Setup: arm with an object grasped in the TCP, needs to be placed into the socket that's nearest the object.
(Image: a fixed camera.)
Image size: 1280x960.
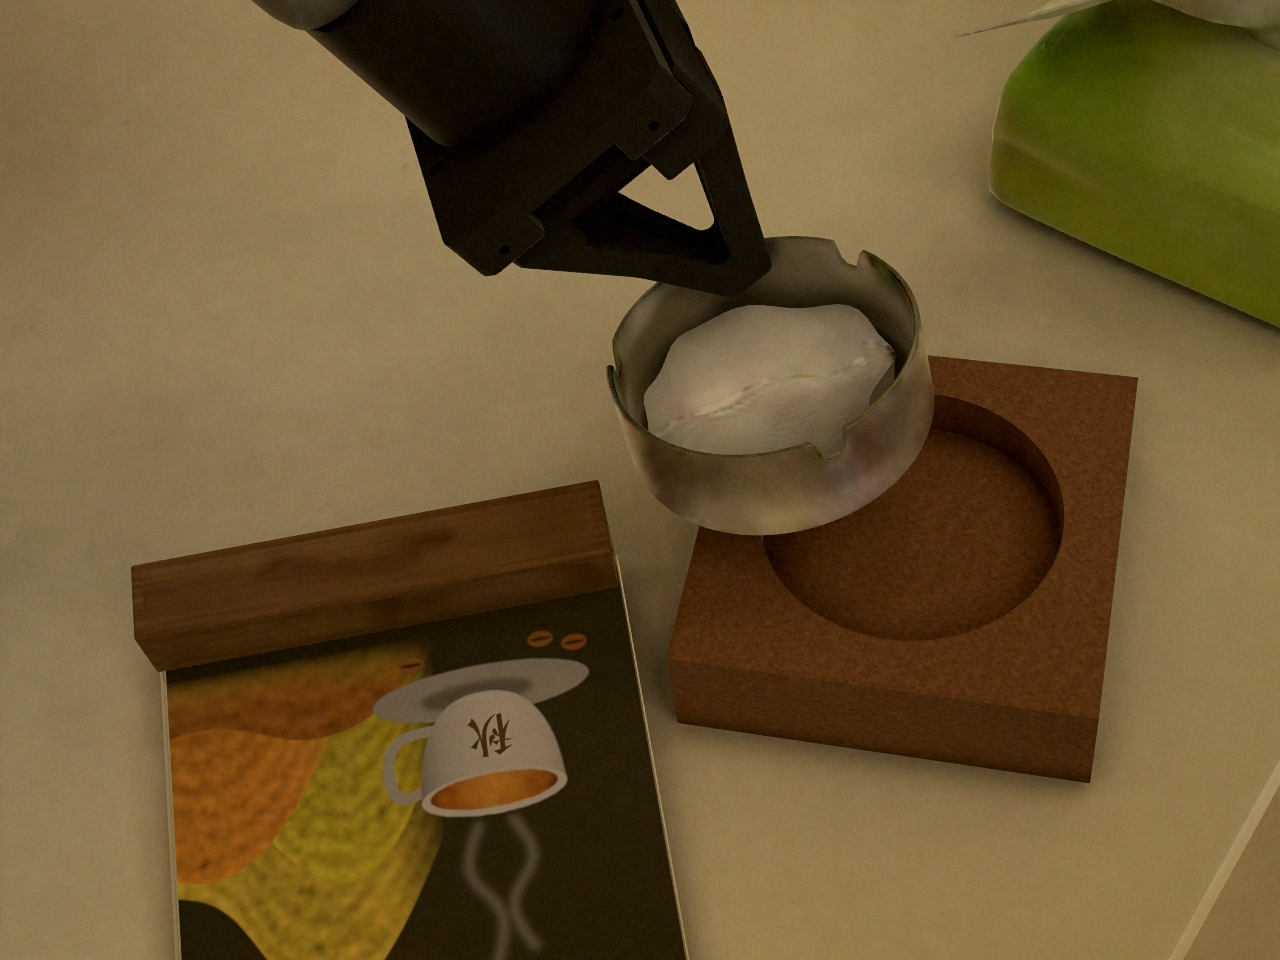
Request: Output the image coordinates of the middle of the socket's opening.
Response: (910, 511)
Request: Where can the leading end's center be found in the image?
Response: (782, 422)
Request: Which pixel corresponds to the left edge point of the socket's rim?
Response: (758, 518)
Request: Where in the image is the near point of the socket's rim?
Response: (918, 640)
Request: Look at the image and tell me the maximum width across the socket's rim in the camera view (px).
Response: 305
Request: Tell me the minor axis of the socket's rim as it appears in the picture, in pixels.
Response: 246
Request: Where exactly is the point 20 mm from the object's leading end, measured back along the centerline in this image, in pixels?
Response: (768, 369)
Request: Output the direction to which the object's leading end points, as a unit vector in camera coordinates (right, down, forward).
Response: [0.23, 0.67, 0.71]
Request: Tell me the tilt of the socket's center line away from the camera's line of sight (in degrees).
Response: 35
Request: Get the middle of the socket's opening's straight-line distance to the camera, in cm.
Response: 57.9 cm
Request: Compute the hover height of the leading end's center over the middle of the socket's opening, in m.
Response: 0.028
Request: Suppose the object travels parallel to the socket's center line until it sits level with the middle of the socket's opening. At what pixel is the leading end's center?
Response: (787, 484)
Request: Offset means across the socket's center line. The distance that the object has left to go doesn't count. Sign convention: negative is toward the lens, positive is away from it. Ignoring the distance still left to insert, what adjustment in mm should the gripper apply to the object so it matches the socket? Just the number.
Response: -11
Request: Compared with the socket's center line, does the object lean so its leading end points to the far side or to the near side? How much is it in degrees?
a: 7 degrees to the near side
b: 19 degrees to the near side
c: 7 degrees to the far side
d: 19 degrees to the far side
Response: a
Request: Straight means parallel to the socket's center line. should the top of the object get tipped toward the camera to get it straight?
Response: yes
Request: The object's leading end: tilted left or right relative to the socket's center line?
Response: right
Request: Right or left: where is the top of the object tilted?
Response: left
